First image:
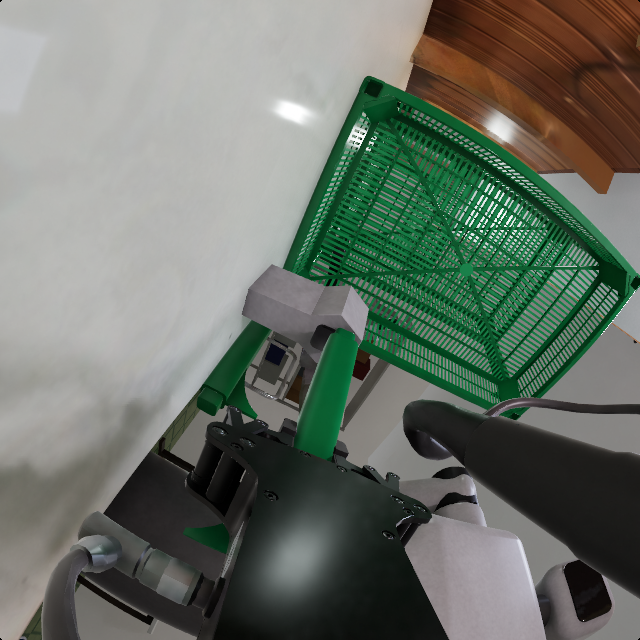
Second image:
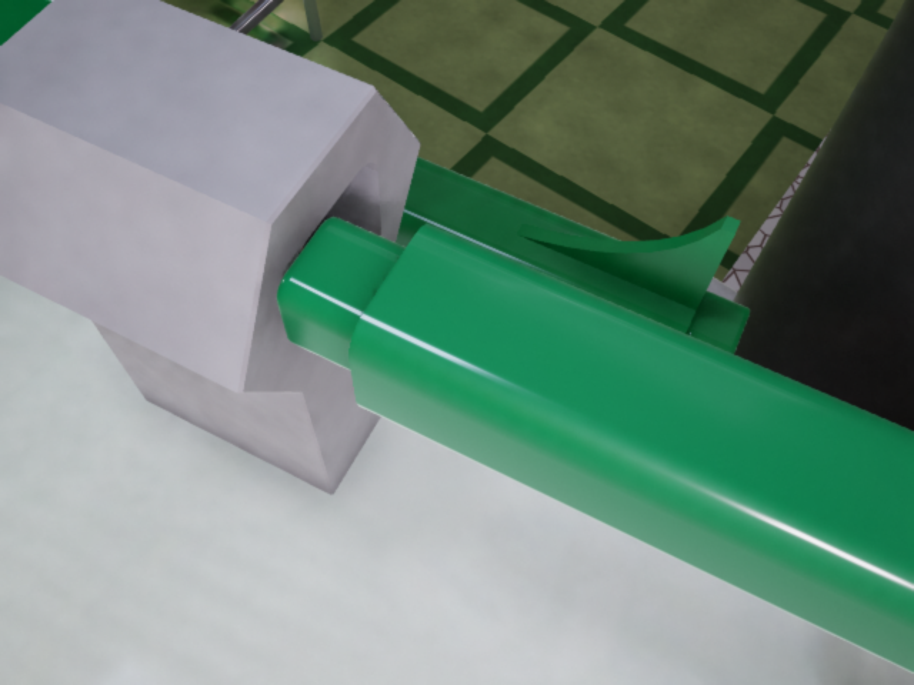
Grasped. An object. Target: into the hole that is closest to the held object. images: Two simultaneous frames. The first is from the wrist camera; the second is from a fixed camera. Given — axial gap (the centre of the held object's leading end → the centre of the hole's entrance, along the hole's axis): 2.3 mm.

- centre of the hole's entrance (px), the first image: (327, 340)
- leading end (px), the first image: (343, 337)
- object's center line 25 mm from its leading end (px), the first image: (337, 357)
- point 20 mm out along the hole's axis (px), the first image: (322, 355)
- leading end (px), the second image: (309, 278)
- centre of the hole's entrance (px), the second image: (339, 256)
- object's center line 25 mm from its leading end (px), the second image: (462, 348)
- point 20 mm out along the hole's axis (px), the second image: (450, 306)
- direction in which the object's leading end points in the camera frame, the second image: [-0.89, -0.41, 0.20]
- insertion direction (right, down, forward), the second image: [-0.89, -0.41, 0.20]
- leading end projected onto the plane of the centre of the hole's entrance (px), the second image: (295, 272)
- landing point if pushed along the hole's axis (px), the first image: (344, 335)
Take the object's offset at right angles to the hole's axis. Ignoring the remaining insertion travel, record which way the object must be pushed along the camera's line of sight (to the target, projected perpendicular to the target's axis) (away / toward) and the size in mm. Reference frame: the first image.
Away, 10 mm
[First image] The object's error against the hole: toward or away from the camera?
Toward
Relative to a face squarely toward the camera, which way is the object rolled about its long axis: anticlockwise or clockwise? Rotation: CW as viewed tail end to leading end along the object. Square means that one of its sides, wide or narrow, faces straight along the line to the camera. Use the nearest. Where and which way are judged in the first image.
clockwise
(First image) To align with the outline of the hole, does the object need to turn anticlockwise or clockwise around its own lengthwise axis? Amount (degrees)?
1° clockwise
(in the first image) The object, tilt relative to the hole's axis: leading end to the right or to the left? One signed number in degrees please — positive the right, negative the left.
0
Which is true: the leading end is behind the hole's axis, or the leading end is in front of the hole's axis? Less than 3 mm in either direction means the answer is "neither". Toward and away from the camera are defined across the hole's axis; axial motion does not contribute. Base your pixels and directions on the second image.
in front
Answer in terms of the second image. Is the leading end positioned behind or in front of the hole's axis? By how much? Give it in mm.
14 mm in front
